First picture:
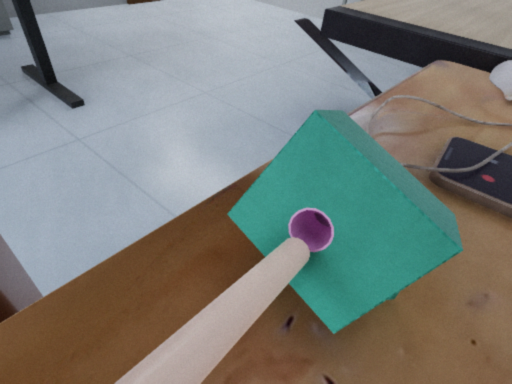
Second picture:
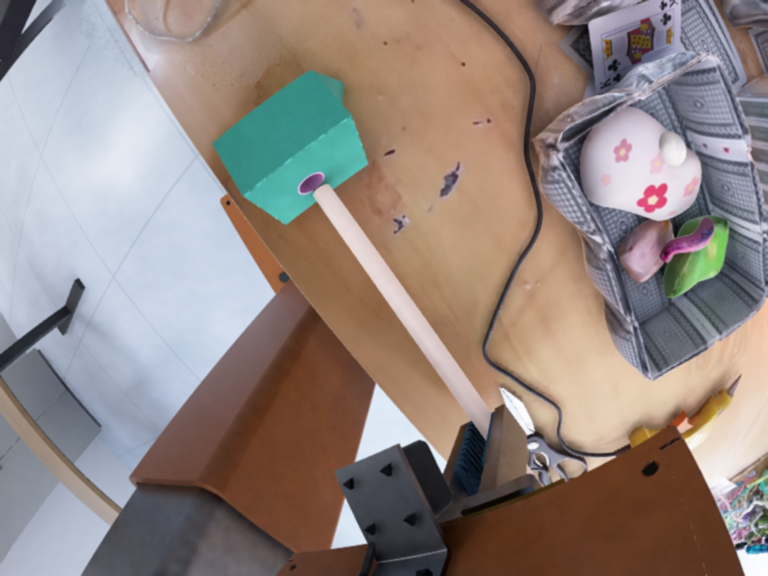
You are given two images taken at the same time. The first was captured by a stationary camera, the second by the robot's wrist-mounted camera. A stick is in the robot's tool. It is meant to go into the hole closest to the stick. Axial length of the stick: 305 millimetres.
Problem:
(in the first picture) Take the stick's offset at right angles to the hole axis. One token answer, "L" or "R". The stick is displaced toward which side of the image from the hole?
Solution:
L

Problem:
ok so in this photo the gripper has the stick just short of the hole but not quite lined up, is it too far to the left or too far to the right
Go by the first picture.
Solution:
too far to the left

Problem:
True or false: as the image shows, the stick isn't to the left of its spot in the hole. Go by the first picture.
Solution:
False

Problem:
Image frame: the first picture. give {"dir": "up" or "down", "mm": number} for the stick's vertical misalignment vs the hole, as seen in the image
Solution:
{"dir": "down", "mm": 8}

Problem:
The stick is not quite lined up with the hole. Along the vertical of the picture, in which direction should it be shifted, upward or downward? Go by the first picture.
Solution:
Upward

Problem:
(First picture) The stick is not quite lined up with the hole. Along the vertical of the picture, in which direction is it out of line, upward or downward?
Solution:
Downward
